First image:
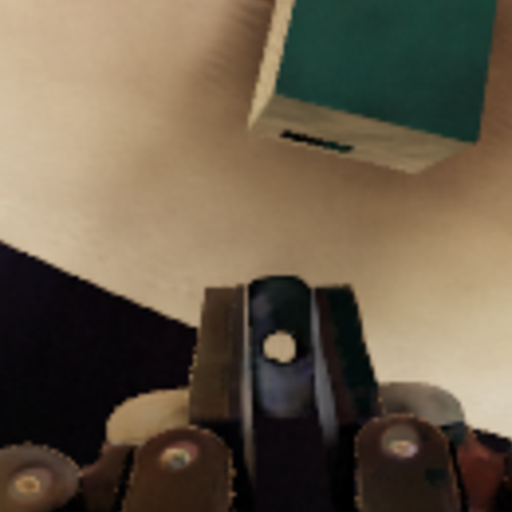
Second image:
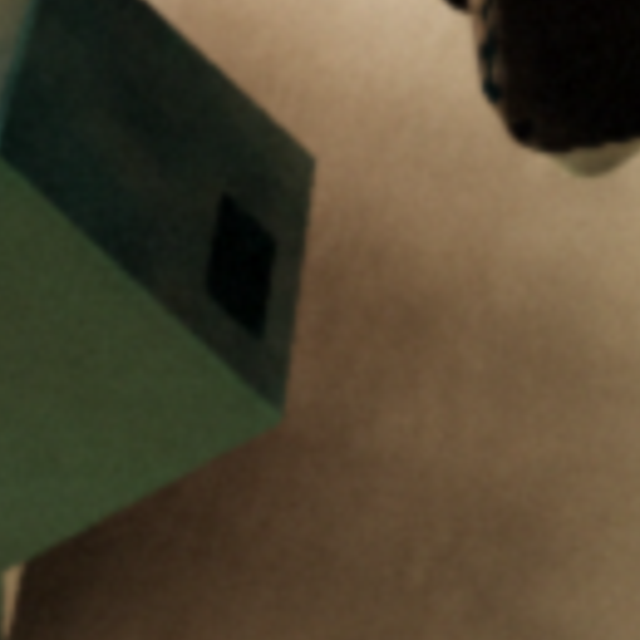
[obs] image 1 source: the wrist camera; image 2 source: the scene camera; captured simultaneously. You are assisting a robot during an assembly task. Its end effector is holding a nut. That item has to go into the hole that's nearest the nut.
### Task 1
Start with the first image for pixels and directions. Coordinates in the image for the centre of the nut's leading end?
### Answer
(275, 276)

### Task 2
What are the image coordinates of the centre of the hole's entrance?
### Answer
(316, 142)

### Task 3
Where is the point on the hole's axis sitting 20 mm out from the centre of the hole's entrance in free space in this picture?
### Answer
(294, 249)

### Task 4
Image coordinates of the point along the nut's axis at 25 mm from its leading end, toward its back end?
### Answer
(283, 413)

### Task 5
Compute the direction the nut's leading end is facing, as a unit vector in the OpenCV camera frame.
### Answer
[-0.05, -0.95, 0.32]

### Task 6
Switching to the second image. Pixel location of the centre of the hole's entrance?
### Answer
(241, 264)

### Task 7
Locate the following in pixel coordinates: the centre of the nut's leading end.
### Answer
(535, 142)

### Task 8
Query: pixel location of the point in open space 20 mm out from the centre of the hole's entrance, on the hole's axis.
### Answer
(451, 140)

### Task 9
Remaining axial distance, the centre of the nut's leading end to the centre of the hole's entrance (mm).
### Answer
25 mm

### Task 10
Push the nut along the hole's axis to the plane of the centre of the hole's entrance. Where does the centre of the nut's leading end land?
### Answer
(262, 301)

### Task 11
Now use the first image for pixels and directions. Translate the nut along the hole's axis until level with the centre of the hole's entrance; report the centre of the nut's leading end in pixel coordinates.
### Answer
(304, 142)

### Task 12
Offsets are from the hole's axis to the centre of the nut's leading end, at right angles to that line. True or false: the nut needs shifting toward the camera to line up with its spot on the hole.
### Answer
True

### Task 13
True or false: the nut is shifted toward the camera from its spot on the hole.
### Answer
False

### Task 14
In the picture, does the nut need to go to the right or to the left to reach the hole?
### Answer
It needs to go to the right.

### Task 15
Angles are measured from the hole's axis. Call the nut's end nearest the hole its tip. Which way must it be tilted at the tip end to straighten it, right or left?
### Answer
right

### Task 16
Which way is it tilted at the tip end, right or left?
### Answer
left
